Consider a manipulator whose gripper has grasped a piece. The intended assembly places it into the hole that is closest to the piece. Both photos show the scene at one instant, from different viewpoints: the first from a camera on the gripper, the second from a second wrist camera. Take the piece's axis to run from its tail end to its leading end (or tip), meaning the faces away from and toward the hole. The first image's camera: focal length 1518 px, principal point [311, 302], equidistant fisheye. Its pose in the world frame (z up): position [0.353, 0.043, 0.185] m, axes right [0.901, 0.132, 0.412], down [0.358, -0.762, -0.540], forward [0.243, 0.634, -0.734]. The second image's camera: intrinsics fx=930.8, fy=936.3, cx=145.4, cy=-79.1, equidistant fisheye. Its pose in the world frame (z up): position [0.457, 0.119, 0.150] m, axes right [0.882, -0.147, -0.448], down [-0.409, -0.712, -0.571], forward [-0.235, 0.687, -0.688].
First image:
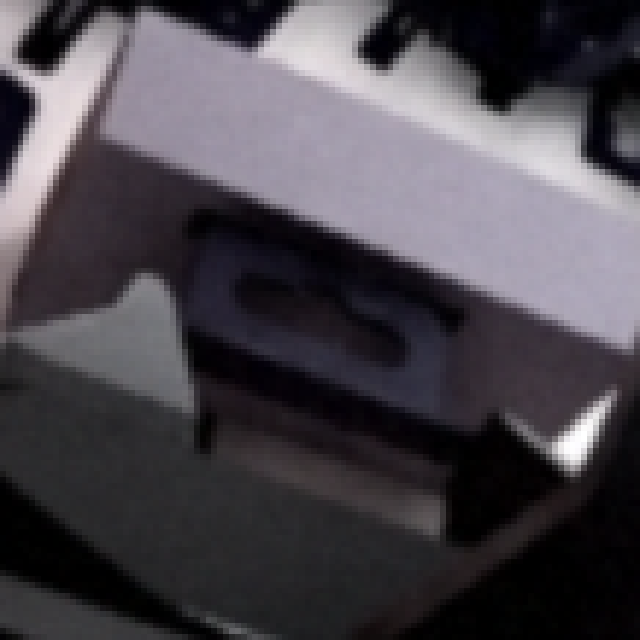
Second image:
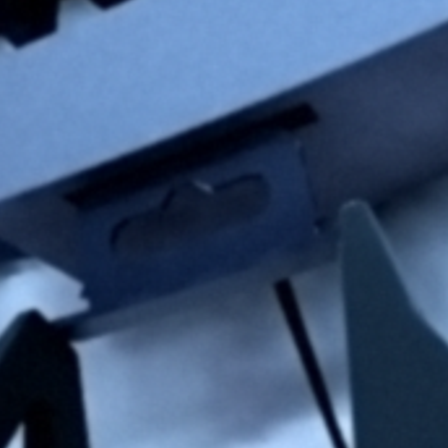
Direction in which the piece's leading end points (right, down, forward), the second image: [-0.14, -0.71, 0.69]
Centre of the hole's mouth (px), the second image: [188, 160]
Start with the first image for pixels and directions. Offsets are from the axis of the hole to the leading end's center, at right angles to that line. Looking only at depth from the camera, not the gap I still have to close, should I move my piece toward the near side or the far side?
Toward the far side.
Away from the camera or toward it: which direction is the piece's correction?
Away from the camera.
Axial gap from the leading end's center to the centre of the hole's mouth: 1.0 mm
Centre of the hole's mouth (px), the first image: [327, 273]
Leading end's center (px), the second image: [180, 162]
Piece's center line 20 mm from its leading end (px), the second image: [199, 270]
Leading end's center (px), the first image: [328, 269]
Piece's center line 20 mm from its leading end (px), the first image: [311, 371]
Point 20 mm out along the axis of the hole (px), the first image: [310, 375]
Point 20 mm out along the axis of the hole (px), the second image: [209, 267]
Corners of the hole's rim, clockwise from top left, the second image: [61, 196], [307, 102], [320, 119], [81, 210]
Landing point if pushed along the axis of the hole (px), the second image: [179, 157]
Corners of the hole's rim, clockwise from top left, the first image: [198, 205], [470, 314], [448, 338], [181, 232]
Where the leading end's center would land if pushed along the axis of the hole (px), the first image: [329, 264]
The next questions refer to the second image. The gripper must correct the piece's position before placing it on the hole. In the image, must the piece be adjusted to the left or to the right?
To the right
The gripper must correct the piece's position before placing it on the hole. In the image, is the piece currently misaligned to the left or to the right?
To the left
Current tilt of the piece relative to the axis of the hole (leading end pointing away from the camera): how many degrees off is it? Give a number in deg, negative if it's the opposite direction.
0
